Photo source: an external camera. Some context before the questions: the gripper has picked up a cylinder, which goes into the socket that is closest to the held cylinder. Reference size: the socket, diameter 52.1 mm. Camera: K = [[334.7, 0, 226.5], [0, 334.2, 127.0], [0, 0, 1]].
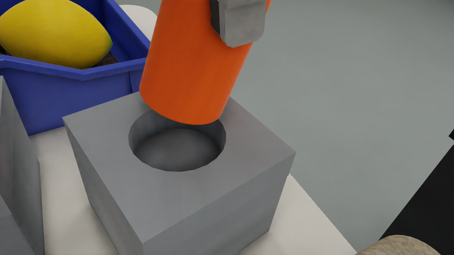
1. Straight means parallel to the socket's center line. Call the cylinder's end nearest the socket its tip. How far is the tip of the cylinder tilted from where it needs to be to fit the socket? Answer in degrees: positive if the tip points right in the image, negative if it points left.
-16°
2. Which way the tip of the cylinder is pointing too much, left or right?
It points too much to the left.
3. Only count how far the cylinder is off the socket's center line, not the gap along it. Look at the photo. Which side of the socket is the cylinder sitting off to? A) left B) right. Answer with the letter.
B
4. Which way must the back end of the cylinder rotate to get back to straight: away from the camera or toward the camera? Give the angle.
Toward the camera, 5°
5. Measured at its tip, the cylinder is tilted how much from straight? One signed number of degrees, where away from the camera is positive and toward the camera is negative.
-5°
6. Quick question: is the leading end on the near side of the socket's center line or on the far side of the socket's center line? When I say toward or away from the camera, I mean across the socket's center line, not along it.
Far side
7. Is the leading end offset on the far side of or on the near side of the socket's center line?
Far side
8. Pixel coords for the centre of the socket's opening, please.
(178, 134)
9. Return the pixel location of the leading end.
(181, 98)
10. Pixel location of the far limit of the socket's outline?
(178, 104)
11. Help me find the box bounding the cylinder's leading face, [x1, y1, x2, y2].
[139, 74, 221, 125]
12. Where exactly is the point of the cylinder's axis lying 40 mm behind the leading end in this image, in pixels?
(204, 34)
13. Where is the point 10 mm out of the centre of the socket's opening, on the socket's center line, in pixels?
(178, 120)
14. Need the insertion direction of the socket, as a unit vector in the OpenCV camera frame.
[-0.09, 0.74, 0.67]
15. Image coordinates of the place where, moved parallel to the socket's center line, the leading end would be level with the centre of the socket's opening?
(181, 111)
